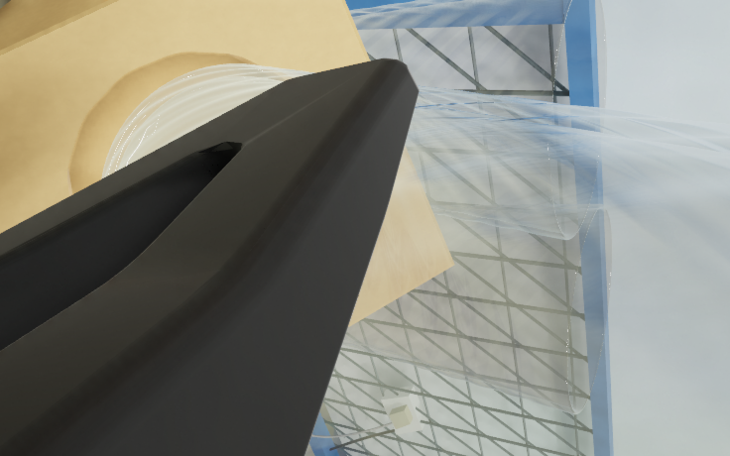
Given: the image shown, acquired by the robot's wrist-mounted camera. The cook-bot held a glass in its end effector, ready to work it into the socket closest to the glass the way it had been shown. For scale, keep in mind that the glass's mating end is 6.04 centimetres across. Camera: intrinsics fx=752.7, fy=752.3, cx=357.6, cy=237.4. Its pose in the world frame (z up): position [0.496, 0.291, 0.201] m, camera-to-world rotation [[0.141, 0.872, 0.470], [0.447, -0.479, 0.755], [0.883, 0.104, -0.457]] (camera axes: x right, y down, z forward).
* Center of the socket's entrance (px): (207, 185)
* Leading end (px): (234, 193)
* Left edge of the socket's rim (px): (67, 195)
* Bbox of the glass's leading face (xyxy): [99, 64, 352, 311]
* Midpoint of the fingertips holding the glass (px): (517, 370)
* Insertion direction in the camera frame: [-0.34, -0.25, 0.91]
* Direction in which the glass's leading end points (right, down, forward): [-0.40, -0.33, 0.86]
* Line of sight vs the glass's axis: 22°
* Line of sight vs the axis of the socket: 14°
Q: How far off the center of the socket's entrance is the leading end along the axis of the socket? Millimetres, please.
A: Hard to tell from nearly end-on: about 6 to 26 mm. A look from the side would help.
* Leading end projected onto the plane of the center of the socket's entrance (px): (220, 178)
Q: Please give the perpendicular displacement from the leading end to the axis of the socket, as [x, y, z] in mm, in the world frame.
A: [0.9, -2.7, -2.2]
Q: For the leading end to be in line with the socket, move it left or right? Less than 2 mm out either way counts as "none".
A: Left
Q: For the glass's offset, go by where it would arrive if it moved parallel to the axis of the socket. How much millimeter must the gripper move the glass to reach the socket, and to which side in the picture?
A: 3.2 mm to the left
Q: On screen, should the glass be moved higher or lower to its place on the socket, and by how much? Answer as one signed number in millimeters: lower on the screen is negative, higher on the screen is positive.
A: -1.6 mm
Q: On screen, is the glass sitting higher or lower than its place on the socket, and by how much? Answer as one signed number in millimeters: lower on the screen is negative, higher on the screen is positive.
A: +1.6 mm
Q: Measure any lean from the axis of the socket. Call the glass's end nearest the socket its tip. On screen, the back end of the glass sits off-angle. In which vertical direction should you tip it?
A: Up
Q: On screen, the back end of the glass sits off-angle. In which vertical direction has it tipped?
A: Down
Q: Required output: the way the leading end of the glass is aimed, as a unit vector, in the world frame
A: [0.06, 0.62, -0.78]
